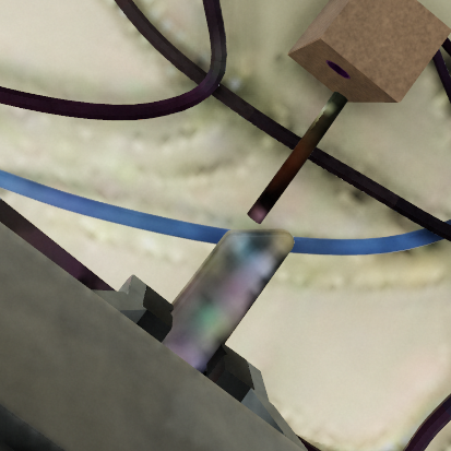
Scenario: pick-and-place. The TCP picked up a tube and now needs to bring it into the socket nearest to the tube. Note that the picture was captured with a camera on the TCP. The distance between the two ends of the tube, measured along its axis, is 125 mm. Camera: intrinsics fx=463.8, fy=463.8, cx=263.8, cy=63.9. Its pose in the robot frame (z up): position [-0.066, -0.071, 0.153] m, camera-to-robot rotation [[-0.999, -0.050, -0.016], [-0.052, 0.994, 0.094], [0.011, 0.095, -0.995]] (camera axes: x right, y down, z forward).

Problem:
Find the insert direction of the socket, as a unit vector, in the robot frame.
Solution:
[-0.58, -0.79, -0.22]
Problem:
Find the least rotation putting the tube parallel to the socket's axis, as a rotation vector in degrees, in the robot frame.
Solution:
[0, 0, 0]
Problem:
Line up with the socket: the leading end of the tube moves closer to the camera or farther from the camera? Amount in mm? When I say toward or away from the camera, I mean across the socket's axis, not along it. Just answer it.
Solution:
3 mm closer
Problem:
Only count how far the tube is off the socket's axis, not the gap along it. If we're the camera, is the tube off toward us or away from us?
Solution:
away from us
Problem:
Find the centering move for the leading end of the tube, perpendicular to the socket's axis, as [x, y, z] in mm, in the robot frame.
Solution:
[4.8, -3.9, 1.3]
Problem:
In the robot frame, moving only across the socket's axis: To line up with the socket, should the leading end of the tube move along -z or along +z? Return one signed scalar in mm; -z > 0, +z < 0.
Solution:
-1
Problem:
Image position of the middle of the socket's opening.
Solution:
(337, 69)
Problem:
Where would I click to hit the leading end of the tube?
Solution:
(341, 95)
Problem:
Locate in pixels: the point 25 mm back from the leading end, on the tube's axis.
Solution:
(293, 160)
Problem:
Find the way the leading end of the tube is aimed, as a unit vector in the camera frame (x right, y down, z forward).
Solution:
[0.62, -0.77, 0.16]
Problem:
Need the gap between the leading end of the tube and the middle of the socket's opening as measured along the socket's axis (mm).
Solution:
5
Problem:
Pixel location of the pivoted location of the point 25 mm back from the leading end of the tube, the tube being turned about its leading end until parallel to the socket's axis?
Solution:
(293, 160)
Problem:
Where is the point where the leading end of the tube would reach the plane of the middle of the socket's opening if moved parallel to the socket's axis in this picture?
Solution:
(351, 82)
